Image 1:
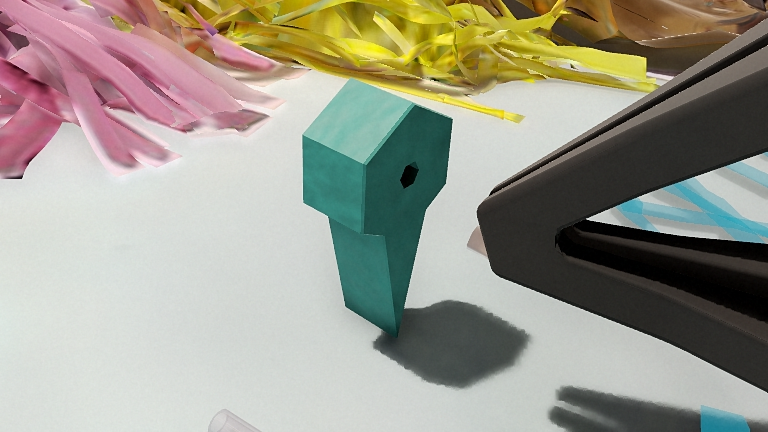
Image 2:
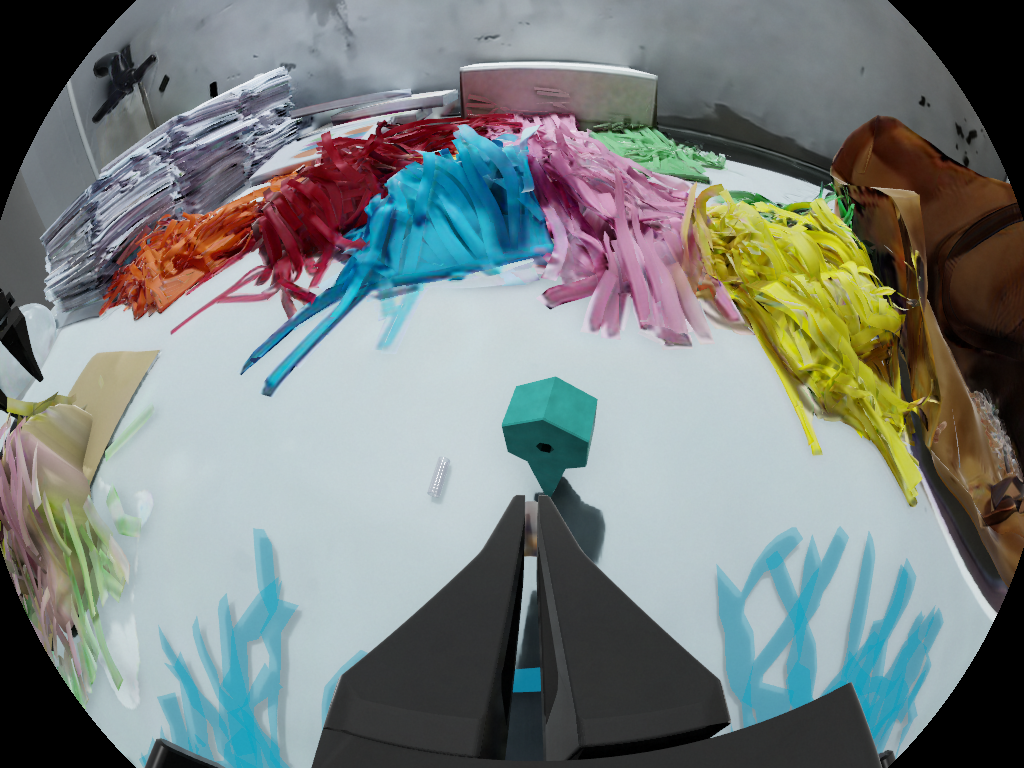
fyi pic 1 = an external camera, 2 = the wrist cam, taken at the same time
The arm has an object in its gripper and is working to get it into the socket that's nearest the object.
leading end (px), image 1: (471, 237)
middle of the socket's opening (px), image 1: (409, 175)
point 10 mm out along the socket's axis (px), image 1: (450, 194)
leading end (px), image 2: (531, 502)
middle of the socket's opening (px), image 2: (545, 447)
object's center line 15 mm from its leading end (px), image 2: (530, 550)
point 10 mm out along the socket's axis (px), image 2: (536, 475)
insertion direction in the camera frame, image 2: [0.29, -0.74, 0.60]
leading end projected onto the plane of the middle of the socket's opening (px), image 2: (544, 458)
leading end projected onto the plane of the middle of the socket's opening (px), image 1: (406, 204)
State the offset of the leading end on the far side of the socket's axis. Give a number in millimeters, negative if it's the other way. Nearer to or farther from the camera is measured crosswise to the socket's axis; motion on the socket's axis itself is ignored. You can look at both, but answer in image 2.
6.7
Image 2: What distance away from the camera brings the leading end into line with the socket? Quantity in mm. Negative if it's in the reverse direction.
-6.7
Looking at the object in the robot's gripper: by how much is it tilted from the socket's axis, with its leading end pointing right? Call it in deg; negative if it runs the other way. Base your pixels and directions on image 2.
-15
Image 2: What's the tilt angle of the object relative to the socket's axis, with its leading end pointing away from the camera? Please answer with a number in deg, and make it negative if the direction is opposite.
-9
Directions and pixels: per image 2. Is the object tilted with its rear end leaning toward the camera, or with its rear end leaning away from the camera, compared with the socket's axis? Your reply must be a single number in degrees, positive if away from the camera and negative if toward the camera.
9
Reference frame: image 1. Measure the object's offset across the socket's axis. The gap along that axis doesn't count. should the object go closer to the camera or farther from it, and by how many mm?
closer to the camera, 3.9 mm
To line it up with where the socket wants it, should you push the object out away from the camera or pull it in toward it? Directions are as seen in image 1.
Pull in
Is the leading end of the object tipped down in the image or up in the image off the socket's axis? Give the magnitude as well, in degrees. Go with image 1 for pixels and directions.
up, 1°
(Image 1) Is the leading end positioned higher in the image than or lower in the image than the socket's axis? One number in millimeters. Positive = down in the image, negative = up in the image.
5.6
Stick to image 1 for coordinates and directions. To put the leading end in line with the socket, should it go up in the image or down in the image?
up
